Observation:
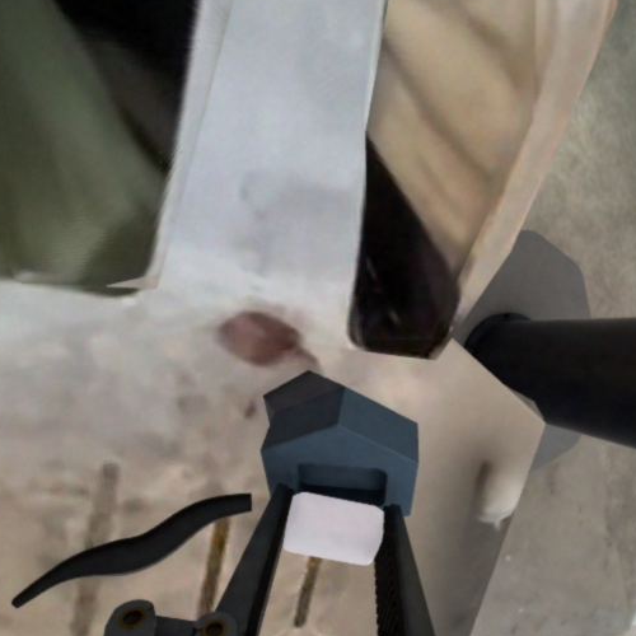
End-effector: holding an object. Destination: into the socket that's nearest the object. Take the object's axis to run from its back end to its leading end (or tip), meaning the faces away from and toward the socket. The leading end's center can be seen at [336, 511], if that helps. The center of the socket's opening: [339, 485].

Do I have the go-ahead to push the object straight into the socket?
No. Twist the object 12 degrees anticlockwise, as seen from its back end. Move the object 0.0028 m toward the viewer. Then push it straight in.
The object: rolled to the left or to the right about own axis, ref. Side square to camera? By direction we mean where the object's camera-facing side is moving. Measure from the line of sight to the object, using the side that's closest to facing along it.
Right
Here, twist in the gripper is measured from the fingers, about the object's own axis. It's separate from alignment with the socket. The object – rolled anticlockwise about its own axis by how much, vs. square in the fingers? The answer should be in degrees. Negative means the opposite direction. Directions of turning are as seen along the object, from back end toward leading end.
-1
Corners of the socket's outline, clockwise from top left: [289, 461], [388, 469], [384, 508], [295, 500]
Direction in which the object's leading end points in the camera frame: [0.06, -0.62, 0.78]
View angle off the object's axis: 58 degrees
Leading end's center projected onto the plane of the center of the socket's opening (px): [339, 489]
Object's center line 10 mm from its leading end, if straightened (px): [332, 533]
